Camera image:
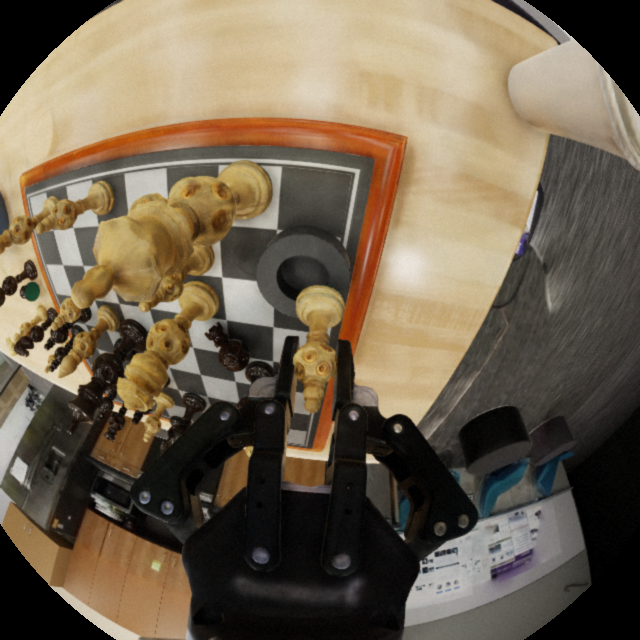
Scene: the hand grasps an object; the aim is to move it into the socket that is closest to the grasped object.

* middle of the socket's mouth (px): (302, 280)
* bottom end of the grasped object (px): (320, 303)
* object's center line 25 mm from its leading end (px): (317, 335)
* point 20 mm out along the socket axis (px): (298, 297)
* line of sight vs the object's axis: 42.3°
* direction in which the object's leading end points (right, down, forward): [0.05, -0.72, 0.70]
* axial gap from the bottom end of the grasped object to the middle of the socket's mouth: 9.7 mm
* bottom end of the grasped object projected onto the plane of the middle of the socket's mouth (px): (321, 294)
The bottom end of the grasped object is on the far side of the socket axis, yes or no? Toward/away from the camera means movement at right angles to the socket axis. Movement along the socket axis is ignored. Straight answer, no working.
yes
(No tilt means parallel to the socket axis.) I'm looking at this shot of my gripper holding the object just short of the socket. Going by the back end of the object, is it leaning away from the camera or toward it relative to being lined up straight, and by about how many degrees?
Away from the camera, 8.6°
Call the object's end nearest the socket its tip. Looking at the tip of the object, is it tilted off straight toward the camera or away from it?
Toward
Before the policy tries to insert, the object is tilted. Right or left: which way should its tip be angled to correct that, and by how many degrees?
Right, 1.7 degrees
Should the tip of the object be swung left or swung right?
It should be swung right.
